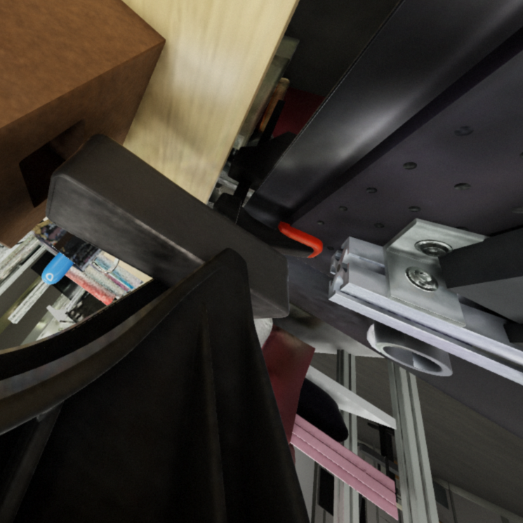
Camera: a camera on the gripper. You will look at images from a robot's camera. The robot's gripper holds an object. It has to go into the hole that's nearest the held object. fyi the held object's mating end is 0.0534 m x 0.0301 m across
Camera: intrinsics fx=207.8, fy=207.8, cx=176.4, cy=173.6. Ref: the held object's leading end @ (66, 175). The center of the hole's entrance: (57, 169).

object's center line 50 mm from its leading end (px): (150, 226)
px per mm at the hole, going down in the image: 2.2
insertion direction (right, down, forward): [-0.77, -0.63, -0.08]
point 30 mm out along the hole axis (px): (106, 207)
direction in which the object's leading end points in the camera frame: [-0.81, -0.56, -0.17]
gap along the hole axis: 4.1 mm
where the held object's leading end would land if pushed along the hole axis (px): (59, 169)
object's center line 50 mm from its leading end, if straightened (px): (144, 236)
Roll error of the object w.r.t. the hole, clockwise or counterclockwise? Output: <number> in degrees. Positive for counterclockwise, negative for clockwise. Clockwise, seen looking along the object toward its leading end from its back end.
-9
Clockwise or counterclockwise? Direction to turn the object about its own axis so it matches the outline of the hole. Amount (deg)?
counterclockwise, 9°
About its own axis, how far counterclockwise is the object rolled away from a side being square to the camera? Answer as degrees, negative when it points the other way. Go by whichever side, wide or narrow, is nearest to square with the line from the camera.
-29
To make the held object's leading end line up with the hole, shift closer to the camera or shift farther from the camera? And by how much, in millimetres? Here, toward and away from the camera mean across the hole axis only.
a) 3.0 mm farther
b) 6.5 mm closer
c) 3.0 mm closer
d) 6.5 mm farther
c
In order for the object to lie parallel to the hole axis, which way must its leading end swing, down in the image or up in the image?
up
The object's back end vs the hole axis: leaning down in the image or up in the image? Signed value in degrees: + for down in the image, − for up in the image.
-6
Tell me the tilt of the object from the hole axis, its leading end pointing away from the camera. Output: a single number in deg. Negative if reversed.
-3
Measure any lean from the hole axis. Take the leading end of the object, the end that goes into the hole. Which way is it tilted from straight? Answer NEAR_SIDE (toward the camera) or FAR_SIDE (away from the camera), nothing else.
NEAR_SIDE
